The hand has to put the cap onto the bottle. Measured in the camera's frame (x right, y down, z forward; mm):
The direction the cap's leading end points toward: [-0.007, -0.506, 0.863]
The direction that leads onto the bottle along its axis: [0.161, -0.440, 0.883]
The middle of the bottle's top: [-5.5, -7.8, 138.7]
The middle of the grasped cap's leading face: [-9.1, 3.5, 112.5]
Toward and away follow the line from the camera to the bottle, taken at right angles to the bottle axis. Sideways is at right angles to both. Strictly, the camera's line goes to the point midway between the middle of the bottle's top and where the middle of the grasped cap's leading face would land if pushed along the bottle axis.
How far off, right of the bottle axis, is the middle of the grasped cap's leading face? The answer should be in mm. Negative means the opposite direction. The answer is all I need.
+0.3
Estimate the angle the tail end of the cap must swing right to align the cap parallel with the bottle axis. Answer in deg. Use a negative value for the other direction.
-10
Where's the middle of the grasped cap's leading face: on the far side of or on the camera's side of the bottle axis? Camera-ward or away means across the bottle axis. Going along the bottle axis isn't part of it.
camera's side
